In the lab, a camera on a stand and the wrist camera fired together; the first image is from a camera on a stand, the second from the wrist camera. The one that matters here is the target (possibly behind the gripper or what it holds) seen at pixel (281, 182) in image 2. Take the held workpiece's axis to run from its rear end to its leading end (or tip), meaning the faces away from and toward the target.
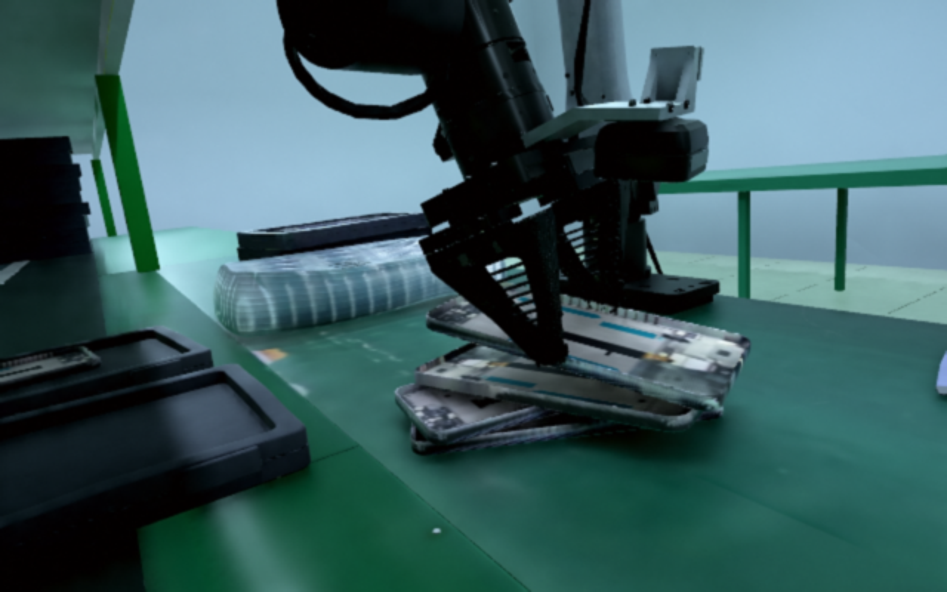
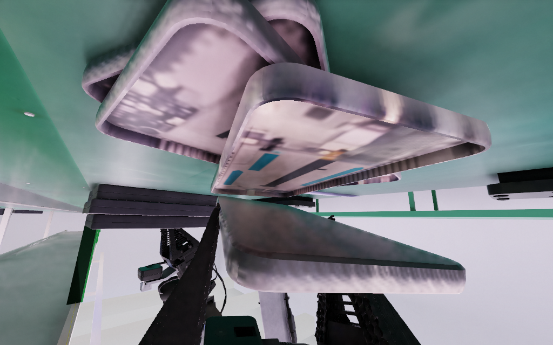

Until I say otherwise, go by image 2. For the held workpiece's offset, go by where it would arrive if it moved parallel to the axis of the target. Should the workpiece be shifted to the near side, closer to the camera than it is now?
Yes
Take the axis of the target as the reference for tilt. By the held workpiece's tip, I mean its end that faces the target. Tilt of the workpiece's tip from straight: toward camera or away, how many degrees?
Toward, 7.5°
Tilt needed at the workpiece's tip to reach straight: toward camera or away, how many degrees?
Away, 7.5°
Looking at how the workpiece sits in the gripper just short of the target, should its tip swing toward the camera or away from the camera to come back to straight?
Its tip should swing 7.5° away from the camera.
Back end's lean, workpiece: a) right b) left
b
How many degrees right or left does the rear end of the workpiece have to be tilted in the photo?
8.4° right.
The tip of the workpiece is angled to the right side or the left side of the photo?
It is angled to the right side.
